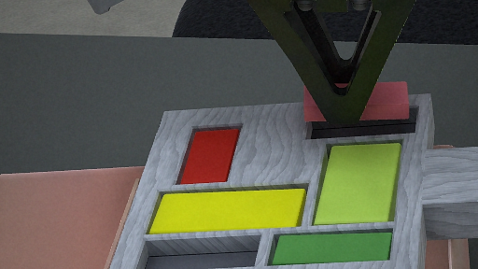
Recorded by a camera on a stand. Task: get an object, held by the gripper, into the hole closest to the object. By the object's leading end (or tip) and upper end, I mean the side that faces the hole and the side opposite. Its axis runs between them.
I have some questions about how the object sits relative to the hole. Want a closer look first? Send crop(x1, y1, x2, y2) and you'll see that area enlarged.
crop(228, 0, 478, 250)
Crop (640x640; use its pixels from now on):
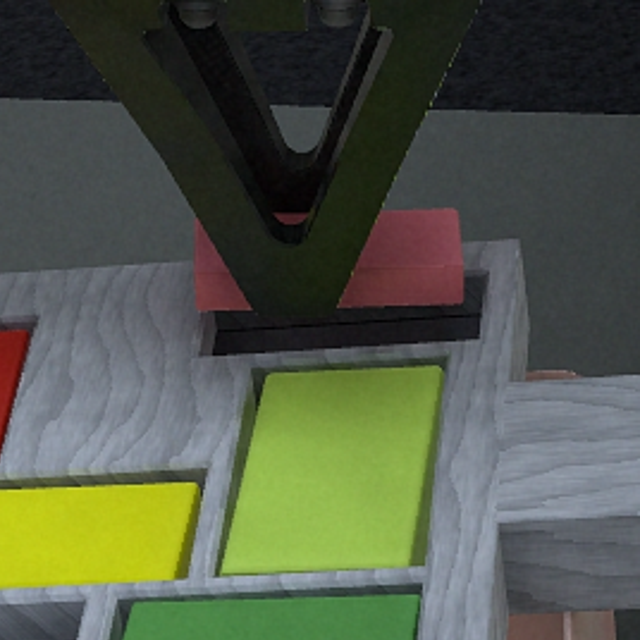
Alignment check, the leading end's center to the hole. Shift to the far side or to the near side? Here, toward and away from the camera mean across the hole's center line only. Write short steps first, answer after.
Leading end at (328,279), hole at (341,312)
Gap along the axis ≈ 3.5 mm
Pushed straight in, it lands at (330,298)
Its miss has a component of 15.8 px to the far side
Scale that way ≈ 3.02 px/mm
Offset = 15.8 / 3.02 = 5.2 mm
=> Near side
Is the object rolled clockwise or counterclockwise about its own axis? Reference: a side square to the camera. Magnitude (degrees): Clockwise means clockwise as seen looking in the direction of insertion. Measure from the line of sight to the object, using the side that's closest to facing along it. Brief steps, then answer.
Across its leading end, its midline runs from (195,283) to (461,275)
Square to the camera, that would run from (195,282) to (461,276)
So it's rolled about 1° counterclockwise
=> Counterclockwise, 1°
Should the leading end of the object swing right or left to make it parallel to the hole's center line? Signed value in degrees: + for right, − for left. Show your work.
Leading end at (328,279)
10 mm back along its center line: (327,226)
If it were straight, that would be at (321,225)
The difference has a component of 6.1 px right
At about 6.21 px/mm, that's 6.1 / 6.21 = 1.0 mm
Its upper end leans asin(1.0 / 10) = 6° that way, so its leading end points left
=> 6
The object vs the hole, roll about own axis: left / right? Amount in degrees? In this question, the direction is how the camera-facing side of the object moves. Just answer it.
Right, 6°
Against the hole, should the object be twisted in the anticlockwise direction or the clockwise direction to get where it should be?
clockwise
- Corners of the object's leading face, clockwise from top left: (195,253), (458,246), (464,305), (195,313)
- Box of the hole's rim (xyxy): [194, 269, 486, 356]
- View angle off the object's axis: 60°
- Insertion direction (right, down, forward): [0.15, 0.86, 0.49]
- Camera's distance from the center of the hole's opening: 70.0 cm
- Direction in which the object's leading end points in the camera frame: [0.05, 0.86, 0.52]
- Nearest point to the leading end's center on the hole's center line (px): (339,293)
